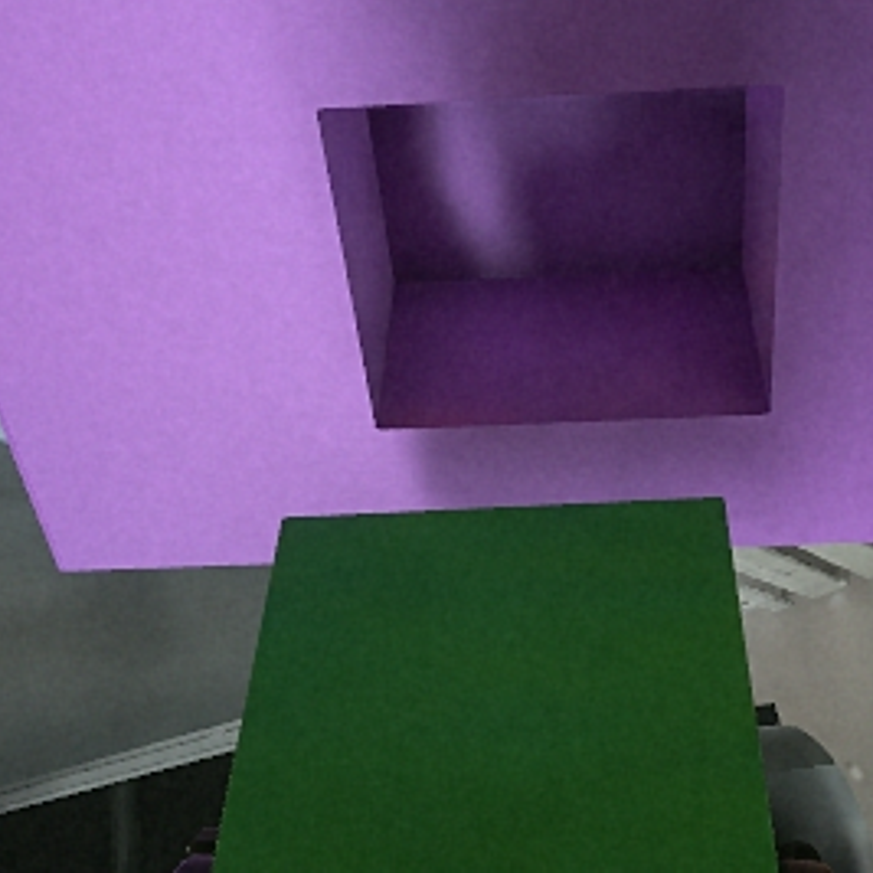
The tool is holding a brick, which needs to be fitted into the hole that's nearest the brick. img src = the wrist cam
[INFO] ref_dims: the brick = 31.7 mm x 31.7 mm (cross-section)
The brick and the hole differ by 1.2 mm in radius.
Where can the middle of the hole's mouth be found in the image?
x=560, y=273
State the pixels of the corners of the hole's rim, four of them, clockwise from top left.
x=315, y=108, x=784, y=83, x=770, y=414, x=375, y=430
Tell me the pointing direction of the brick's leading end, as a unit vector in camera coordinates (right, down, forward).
[0.02, -0.54, 0.84]
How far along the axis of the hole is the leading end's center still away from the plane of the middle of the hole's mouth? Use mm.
18.2 mm
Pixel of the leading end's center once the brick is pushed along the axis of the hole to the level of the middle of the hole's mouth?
x=521, y=460
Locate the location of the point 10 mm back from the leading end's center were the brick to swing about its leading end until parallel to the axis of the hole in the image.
x=518, y=770
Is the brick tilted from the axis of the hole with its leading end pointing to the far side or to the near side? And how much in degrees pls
Far side, 1°
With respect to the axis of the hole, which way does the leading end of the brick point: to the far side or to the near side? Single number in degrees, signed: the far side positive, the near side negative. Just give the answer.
1
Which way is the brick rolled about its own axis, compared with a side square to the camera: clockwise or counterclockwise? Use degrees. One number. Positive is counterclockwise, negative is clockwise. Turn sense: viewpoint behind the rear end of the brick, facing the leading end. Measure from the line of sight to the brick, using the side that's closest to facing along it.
6
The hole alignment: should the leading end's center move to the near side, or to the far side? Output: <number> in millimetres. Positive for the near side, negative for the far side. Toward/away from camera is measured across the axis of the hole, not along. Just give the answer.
21.8
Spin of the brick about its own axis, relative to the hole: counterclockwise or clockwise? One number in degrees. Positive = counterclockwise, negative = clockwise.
1
